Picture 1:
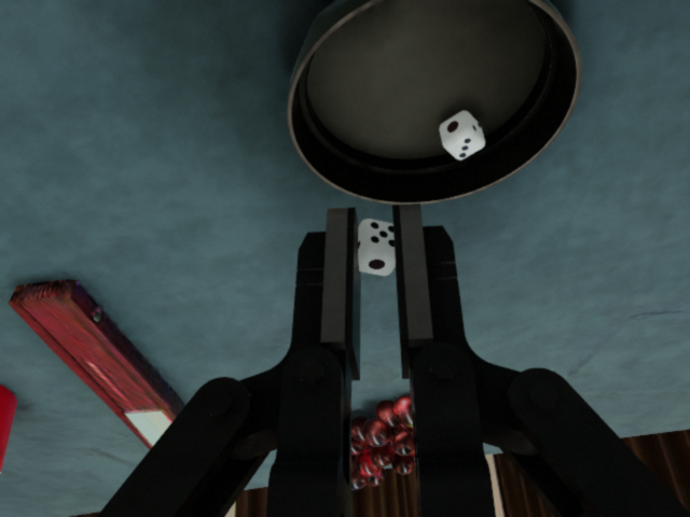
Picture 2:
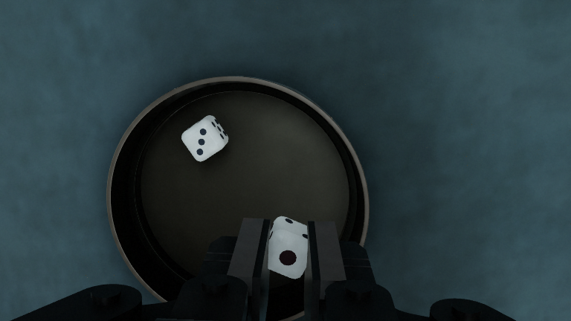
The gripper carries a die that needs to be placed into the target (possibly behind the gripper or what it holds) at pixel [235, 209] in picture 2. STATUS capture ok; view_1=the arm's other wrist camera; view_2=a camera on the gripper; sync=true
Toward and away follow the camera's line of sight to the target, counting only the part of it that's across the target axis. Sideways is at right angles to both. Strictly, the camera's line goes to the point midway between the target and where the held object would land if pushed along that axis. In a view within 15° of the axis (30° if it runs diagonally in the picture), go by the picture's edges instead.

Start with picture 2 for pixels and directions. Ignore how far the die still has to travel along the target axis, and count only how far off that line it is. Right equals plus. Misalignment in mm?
17 mm
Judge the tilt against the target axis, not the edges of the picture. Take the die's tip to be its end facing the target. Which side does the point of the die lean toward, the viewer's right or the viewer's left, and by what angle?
The viewer's left, 6°
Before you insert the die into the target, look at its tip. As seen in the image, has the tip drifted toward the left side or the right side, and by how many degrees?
The left side, 6 degrees
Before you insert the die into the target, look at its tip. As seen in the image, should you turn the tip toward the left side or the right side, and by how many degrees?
The right side, 6 degrees
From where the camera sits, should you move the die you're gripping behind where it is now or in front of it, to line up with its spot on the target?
Behind
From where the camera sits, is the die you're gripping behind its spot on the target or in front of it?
In front
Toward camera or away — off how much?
12 mm toward the camera.
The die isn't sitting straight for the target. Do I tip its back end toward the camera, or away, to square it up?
Toward
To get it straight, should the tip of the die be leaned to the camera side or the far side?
Lean it 4° to the far side.
